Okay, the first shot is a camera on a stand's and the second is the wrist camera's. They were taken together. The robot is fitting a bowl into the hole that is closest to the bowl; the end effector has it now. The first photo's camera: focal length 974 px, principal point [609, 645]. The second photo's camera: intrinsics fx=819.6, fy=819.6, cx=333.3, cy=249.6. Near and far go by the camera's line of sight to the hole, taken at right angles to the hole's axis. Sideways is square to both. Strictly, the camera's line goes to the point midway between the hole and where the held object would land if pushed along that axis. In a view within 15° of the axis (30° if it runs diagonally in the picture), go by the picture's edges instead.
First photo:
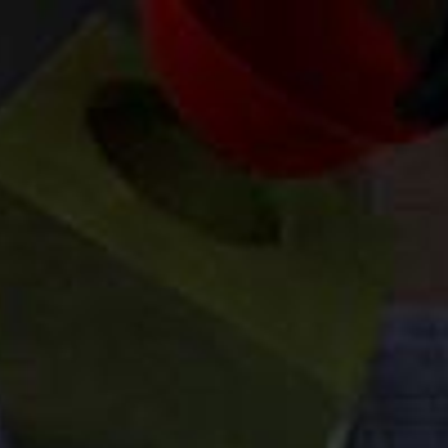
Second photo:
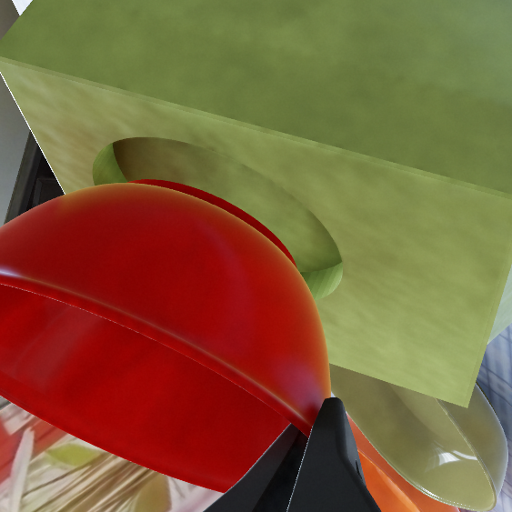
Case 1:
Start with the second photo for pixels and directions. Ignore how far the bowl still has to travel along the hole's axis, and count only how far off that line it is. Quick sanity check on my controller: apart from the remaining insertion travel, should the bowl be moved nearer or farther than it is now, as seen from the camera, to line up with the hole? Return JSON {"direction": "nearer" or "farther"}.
{"direction": "farther"}
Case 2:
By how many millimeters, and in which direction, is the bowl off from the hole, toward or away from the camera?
17 mm toward the camera
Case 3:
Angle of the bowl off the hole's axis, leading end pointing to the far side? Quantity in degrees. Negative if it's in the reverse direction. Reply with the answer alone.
+1
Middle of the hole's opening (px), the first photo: [196, 163]
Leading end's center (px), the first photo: [237, 124]
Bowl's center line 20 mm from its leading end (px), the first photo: [260, 82]
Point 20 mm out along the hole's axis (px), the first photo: [218, 120]
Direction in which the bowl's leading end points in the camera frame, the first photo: [-0.66, 0.49, 0.58]
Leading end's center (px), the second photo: [203, 245]
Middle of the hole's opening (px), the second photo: [216, 229]
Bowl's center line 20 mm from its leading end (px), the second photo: [171, 307]
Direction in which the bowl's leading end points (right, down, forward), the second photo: [0.33, -0.81, 0.49]
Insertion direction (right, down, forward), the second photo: [0.34, -0.81, 0.48]
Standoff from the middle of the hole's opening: 14 mm
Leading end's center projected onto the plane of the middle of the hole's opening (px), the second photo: [225, 202]
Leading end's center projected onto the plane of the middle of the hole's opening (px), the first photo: [221, 154]
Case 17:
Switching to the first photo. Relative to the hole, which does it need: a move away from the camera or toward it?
toward
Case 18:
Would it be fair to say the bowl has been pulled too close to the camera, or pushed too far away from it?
pushed
